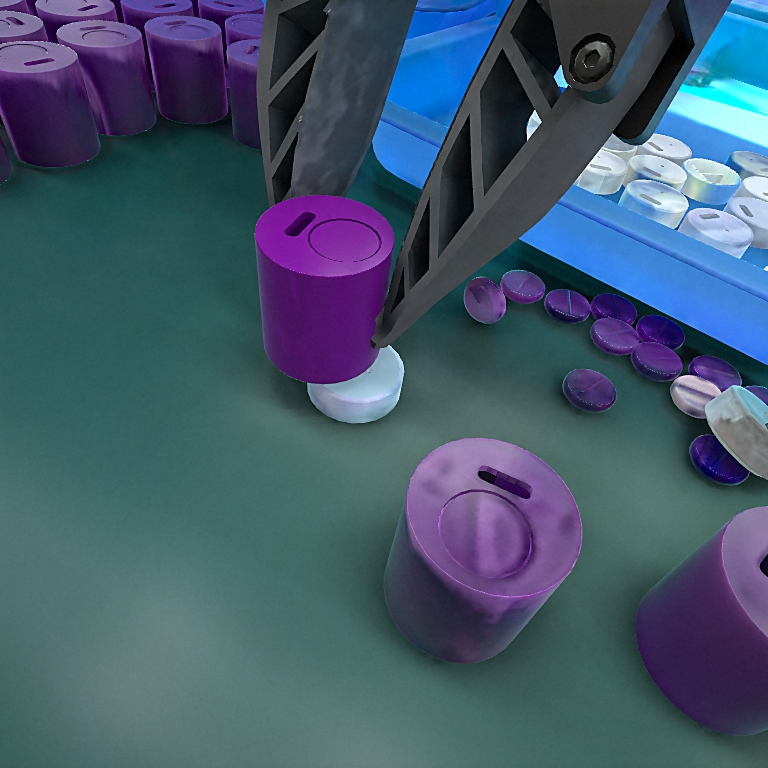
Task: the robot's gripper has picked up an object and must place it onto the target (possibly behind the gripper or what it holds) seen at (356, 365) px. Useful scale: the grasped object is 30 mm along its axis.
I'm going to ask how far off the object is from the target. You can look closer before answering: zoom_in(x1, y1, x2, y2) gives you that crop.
zoom_in(200, 210, 440, 450)
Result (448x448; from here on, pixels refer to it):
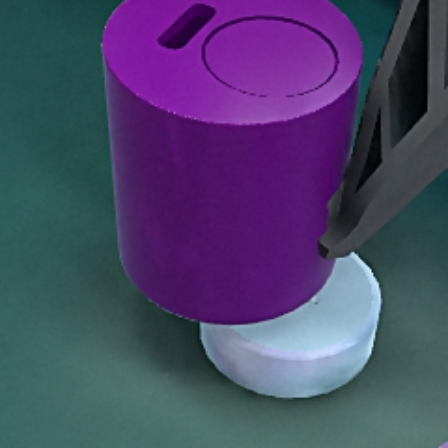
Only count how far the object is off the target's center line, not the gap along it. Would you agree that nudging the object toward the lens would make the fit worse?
No
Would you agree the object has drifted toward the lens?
No
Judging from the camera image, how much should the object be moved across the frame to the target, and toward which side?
8 mm toward the right
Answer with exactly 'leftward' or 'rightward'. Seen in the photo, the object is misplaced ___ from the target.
leftward
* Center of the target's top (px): [292, 289]
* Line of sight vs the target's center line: 44 degrees
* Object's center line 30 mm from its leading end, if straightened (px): [239, 38]
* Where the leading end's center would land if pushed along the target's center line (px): [228, 262]
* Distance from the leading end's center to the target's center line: 9 mm
